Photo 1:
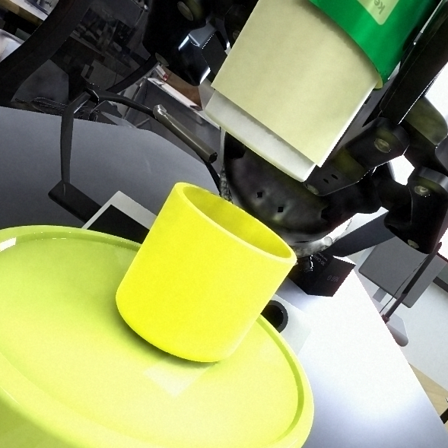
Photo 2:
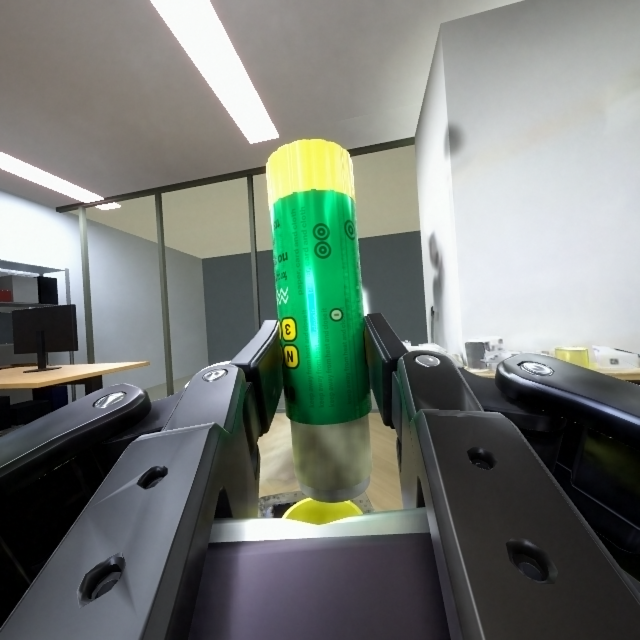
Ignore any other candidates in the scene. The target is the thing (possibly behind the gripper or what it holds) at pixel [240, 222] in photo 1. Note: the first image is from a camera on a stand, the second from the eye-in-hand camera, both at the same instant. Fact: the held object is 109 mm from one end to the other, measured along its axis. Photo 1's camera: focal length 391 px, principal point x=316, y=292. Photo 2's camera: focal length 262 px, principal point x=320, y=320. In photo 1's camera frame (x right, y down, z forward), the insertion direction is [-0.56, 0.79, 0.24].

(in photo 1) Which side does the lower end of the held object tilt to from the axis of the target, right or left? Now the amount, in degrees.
left, 1°
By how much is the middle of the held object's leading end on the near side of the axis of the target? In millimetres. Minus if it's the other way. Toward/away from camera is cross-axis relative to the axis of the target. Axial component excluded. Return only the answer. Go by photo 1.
-0.7
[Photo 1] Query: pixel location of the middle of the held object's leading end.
x=255, y=149
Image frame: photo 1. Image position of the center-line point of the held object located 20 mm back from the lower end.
x=308, y=63
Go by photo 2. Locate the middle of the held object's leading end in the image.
x=334, y=479
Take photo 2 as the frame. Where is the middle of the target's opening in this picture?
x=322, y=524
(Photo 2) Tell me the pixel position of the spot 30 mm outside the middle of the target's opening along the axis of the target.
x=316, y=437
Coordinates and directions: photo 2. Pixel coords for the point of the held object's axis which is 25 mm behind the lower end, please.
x=328, y=407
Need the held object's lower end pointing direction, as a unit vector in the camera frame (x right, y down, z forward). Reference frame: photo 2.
[0.08, 1.00, -0.02]
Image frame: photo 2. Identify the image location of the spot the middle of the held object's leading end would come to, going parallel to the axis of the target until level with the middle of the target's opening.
x=337, y=523
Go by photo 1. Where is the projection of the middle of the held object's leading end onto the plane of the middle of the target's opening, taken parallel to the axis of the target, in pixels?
x=219, y=208
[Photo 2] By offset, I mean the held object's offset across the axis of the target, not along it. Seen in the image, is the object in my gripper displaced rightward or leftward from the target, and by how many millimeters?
Rightward, 5.3 mm
